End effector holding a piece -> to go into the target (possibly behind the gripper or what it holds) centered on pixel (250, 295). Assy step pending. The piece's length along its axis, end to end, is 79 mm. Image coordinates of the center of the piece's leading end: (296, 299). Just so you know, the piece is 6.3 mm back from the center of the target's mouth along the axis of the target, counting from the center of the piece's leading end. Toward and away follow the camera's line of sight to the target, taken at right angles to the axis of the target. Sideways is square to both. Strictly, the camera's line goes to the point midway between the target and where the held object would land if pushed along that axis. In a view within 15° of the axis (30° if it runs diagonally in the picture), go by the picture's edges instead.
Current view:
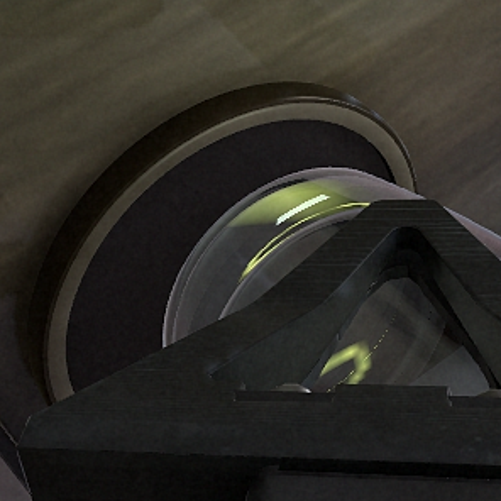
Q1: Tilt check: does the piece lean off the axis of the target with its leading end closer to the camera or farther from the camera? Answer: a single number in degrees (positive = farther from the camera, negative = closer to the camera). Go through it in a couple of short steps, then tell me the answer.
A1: Leading end at (296, 299)
20 mm back along its center line: (346, 349)
If it were straight, that would be at (352, 357)
The difference has a component of 8.2 px closer to the camera
At about 2.82 px/mm, that's 8.2 / 2.82 = 2.9 mm
Its rear end leans asin(2.9 / 20) = 8° that way, so its leading end points farther from the camera
Final answer: 8

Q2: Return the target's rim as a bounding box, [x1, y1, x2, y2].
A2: [64, 118, 405, 450]

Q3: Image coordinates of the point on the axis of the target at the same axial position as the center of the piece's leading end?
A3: (266, 313)

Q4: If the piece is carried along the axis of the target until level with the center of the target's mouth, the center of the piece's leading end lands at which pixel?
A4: (279, 283)
